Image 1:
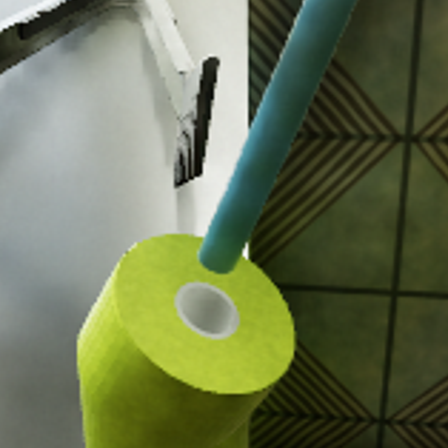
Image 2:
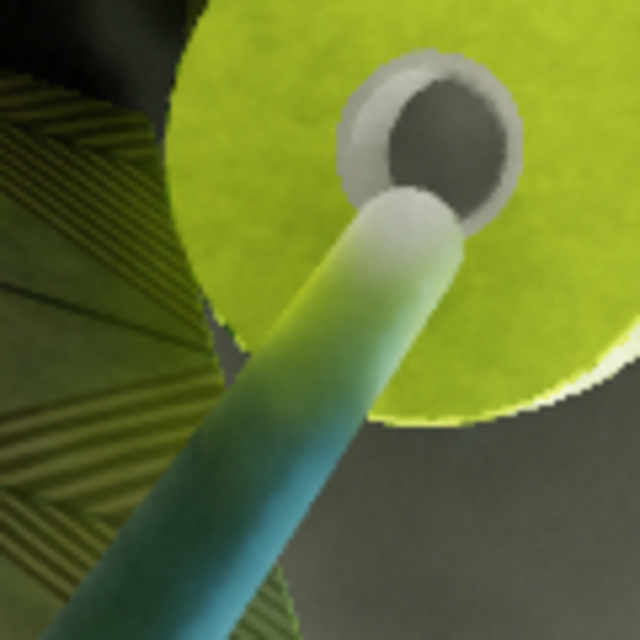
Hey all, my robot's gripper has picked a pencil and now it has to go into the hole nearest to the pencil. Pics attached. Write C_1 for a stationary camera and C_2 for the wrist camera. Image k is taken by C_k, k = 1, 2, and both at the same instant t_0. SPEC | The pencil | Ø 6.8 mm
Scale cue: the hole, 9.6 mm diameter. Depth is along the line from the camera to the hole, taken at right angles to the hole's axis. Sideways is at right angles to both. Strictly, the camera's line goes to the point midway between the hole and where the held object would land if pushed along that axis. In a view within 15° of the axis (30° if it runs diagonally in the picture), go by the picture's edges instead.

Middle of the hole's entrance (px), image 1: (207, 309)
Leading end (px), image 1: (214, 265)
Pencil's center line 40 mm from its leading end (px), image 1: (311, 43)
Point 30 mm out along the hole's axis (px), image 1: (292, 188)
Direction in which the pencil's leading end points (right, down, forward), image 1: [-0.34, 0.75, 0.57]
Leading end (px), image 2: (409, 240)
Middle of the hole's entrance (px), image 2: (428, 148)
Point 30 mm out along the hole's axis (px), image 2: (331, 138)
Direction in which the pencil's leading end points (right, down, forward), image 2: [0.26, -0.42, 0.87]
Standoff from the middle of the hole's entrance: 0.0052 m
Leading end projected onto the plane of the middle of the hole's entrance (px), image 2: (424, 240)
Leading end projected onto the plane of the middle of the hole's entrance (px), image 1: (202, 283)
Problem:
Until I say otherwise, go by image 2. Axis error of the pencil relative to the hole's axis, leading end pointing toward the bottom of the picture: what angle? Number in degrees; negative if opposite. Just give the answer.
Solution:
-13.7
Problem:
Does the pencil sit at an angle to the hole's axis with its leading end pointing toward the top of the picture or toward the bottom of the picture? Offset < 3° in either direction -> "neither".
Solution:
Up
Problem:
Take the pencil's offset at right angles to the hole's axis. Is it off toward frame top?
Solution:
No
